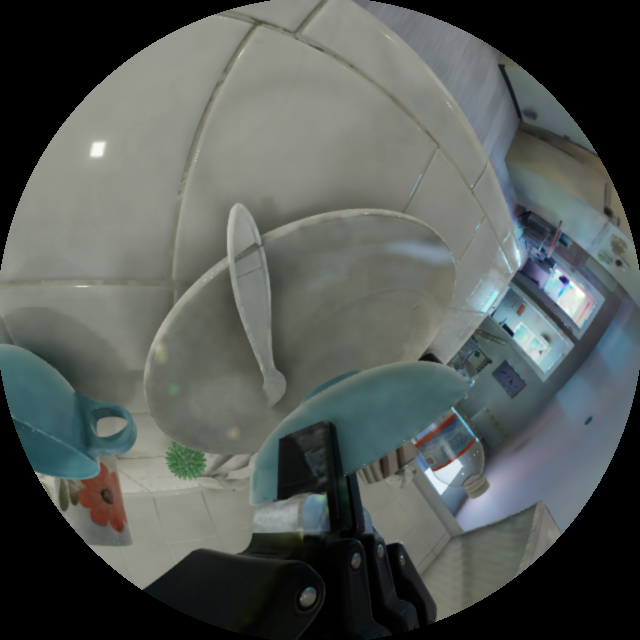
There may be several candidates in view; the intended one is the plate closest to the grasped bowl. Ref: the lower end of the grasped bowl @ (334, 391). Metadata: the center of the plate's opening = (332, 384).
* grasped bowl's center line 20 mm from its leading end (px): (348, 417)
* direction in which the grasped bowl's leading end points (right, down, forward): [-0.44, -0.71, 0.55]
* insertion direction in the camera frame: [-0.45, -0.65, 0.61]
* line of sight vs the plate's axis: 68°
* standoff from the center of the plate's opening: 4.2 mm
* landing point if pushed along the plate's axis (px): (331, 386)
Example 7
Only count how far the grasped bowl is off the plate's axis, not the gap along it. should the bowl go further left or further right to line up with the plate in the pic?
further right
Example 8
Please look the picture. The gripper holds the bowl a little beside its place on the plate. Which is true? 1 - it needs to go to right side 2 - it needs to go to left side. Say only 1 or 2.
1
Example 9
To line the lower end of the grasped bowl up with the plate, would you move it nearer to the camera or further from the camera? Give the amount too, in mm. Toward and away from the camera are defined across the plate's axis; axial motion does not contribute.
nearer, 1.2 mm
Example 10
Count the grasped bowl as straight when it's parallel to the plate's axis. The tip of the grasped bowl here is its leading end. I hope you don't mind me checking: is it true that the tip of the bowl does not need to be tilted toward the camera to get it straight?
Yes
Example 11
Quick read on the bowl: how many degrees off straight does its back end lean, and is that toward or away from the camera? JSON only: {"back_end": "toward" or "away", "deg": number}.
{"back_end": "away", "deg": 5}
